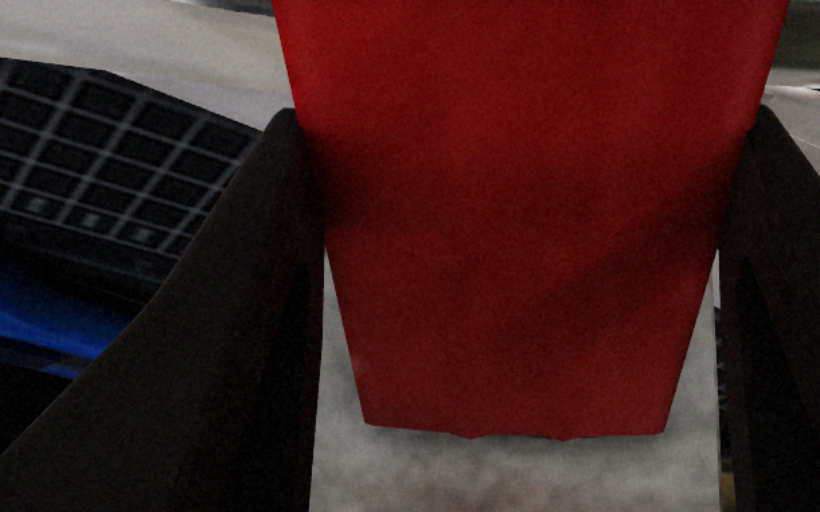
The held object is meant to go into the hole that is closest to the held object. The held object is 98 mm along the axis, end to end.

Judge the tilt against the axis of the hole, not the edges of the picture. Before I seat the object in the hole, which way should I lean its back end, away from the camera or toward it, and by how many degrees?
Toward the camera, by 4 degrees.

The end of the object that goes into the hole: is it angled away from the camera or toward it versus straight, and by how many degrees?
Toward the camera, 4°

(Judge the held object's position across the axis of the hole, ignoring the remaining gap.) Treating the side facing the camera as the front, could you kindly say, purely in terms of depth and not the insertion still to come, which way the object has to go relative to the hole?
Toward the back

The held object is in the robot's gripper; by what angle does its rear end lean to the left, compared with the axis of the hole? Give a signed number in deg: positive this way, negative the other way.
6

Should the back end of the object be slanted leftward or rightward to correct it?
It should be slanted rightward.
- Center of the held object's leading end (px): x=513, y=426
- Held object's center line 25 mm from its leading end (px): x=516, y=345
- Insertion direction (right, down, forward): [-0.07, 0.41, 0.91]
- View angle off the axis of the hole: 21°
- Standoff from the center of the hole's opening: 0.83 cm
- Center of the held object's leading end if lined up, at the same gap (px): x=516, y=399
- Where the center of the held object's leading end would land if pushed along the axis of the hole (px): x=508, y=444
